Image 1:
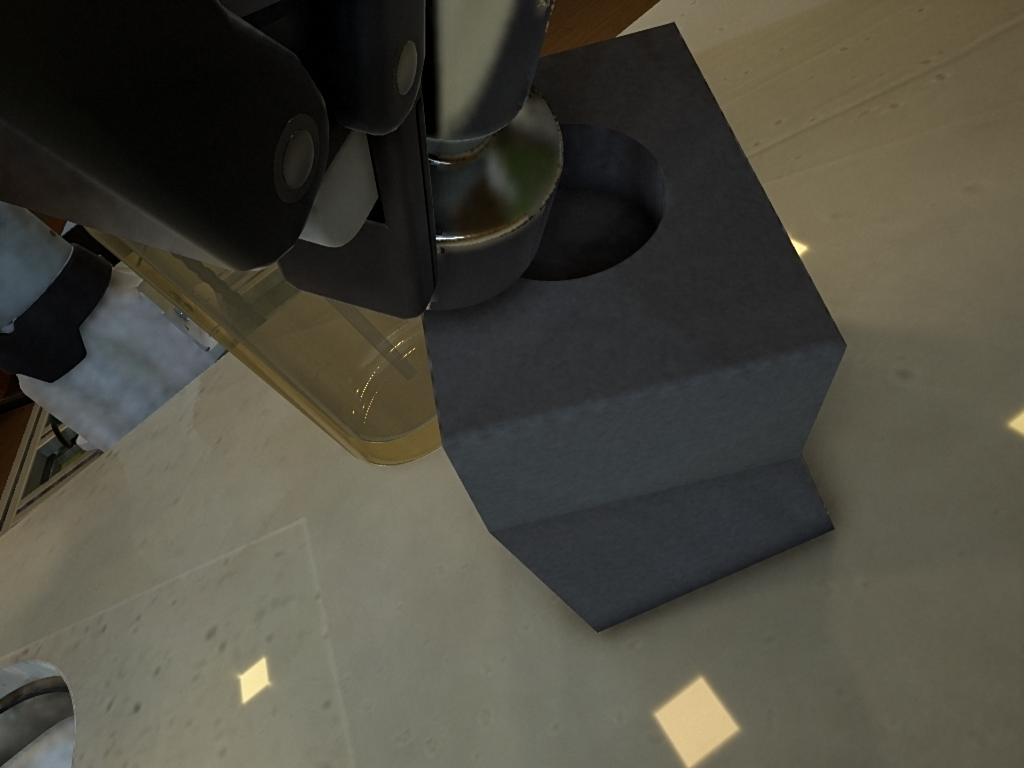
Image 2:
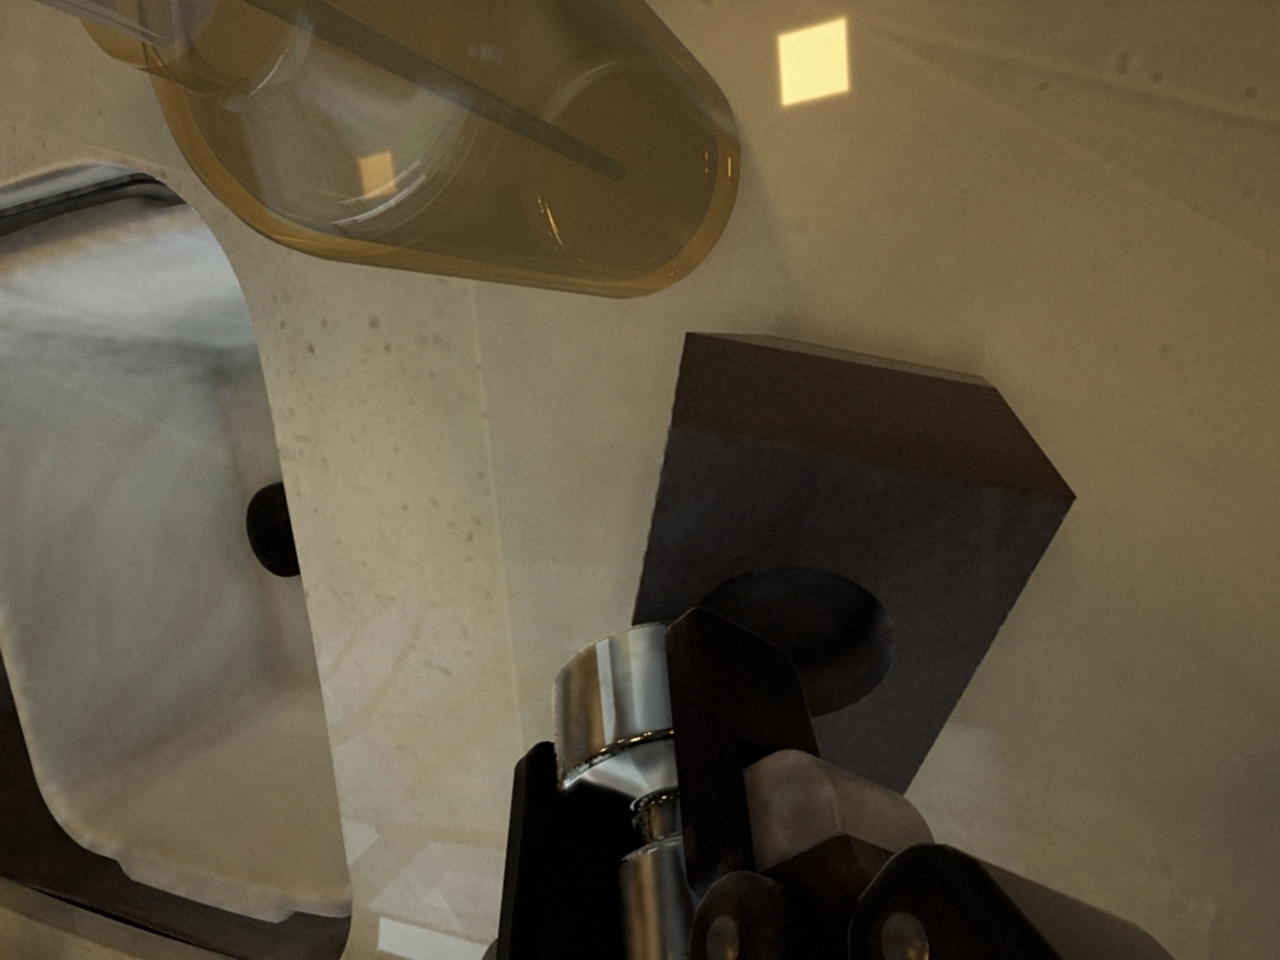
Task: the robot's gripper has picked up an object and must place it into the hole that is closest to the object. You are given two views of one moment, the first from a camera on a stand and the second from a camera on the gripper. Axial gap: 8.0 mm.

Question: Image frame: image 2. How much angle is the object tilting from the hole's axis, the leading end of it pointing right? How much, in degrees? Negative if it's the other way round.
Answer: -13

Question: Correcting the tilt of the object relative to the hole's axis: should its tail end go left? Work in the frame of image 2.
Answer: yes

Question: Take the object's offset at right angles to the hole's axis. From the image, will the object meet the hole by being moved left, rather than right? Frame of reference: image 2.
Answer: No

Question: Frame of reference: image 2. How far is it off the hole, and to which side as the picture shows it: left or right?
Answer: 22.3 mm to the left

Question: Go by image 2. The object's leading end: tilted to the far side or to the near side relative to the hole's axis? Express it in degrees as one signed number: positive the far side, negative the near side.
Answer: -13

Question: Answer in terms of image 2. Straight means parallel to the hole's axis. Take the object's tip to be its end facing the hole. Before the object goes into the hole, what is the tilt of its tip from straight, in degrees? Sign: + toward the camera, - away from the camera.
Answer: +13°
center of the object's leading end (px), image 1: [432, 215]
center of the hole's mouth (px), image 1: [560, 196]
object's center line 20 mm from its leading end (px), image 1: [439, 128]
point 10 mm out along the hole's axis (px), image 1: [554, 152]
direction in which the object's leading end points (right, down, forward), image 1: [-0.15, 0.39, 0.91]
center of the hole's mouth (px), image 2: [786, 648]
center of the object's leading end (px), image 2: [657, 678]
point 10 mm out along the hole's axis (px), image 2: [790, 692]
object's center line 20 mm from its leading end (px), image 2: [676, 796]
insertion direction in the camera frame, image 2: [0.11, -0.53, 0.84]
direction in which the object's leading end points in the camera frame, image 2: [-0.13, -0.69, 0.71]
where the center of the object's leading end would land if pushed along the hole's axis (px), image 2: [661, 644]
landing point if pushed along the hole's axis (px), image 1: [443, 248]
